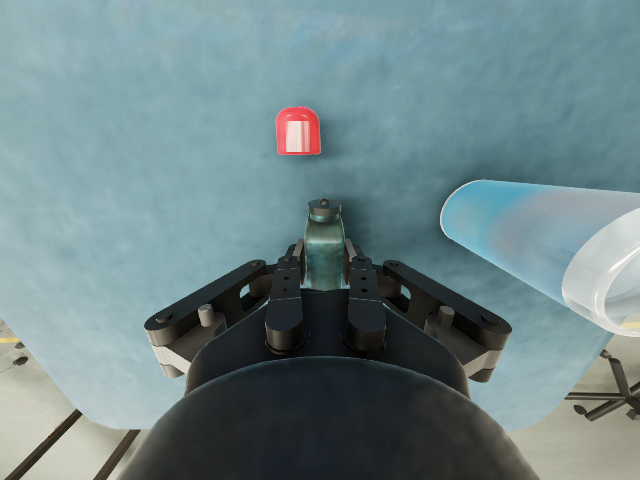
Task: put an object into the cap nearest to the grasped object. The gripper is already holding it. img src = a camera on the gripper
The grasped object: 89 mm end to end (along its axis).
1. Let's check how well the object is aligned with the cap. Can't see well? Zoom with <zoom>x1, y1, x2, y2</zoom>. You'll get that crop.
<zoom>220, 110, 430, 320</zoom>
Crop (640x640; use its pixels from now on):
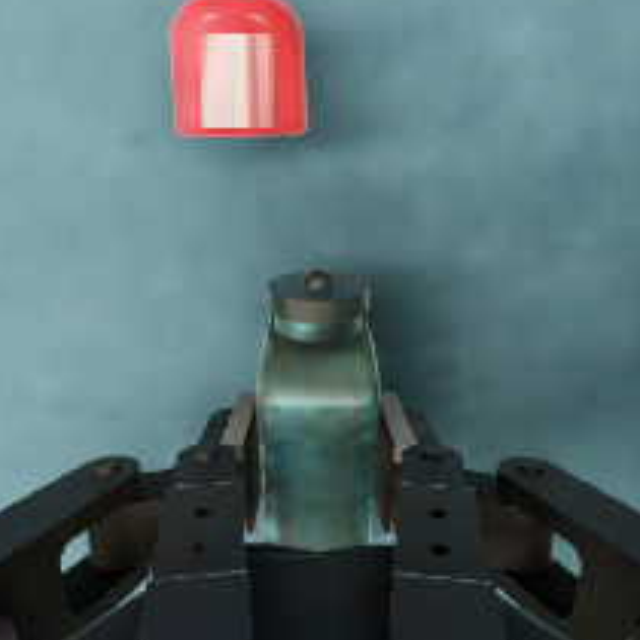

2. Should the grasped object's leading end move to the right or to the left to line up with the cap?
left

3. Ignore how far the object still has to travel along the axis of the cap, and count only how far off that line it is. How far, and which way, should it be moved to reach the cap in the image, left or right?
16 mm left
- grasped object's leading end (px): [318, 268]
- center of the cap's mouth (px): [242, 135]
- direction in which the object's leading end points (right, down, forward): [-0.01, -0.88, -0.47]
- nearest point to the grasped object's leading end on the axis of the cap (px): [249, 261]
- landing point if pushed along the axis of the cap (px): [318, 134]
